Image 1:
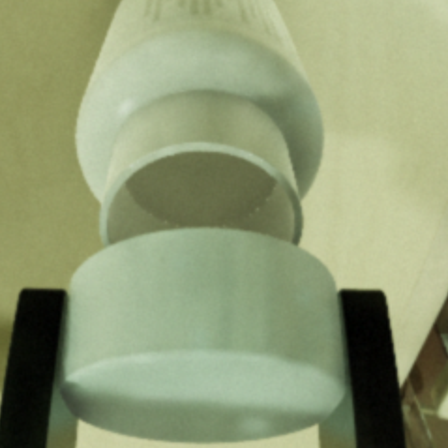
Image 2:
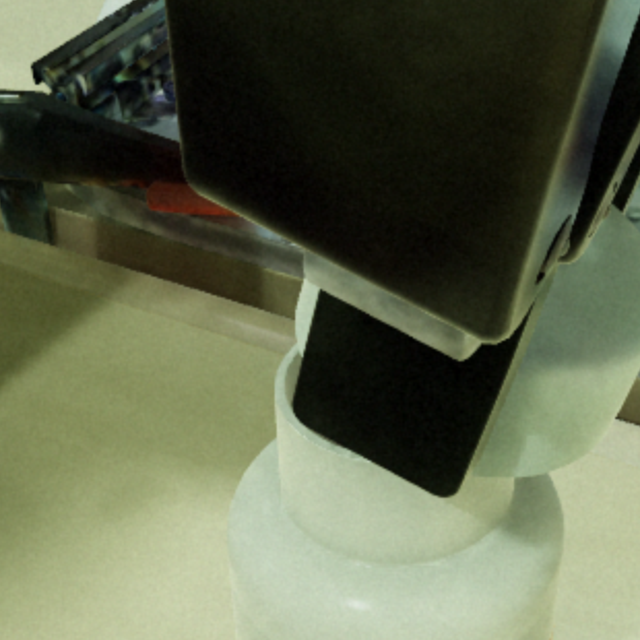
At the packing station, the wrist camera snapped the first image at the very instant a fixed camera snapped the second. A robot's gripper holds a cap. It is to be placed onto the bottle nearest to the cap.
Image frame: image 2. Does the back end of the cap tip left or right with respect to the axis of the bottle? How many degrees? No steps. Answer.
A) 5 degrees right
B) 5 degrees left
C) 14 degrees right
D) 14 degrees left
C
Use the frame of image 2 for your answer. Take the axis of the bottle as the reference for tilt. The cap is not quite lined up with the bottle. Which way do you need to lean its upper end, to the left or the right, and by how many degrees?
To the left, 14°
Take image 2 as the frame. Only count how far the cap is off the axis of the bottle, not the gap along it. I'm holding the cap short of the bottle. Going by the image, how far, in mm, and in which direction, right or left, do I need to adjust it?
8.3 mm, left
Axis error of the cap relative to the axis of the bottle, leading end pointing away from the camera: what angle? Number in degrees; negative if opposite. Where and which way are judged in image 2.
6
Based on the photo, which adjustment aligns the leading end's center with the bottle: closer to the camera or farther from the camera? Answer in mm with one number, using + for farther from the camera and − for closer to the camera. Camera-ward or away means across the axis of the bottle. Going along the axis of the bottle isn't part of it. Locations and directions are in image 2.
3.1
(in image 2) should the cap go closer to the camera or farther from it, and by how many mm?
farther from the camera, 3.1 mm
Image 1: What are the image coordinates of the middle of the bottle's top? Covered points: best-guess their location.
(201, 231)
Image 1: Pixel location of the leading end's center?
(202, 304)
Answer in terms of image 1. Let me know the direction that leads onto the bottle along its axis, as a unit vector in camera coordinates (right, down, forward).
[0.06, -0.69, 0.72]
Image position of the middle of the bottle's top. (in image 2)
(398, 379)
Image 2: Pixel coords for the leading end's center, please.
(460, 348)
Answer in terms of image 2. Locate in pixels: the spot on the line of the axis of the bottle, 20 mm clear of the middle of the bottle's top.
(399, 257)
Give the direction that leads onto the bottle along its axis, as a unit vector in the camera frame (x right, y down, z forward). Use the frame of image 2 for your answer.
[-0.04, 0.83, 0.56]
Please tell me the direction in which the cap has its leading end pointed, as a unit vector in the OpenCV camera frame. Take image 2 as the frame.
[-0.29, 0.74, 0.61]
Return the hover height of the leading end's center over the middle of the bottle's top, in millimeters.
8.1 mm
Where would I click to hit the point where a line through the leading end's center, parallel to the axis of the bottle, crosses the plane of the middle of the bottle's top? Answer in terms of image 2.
(458, 395)
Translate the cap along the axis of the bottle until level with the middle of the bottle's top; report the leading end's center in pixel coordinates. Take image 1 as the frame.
(202, 270)
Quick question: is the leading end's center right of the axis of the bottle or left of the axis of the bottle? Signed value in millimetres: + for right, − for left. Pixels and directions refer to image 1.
0.2
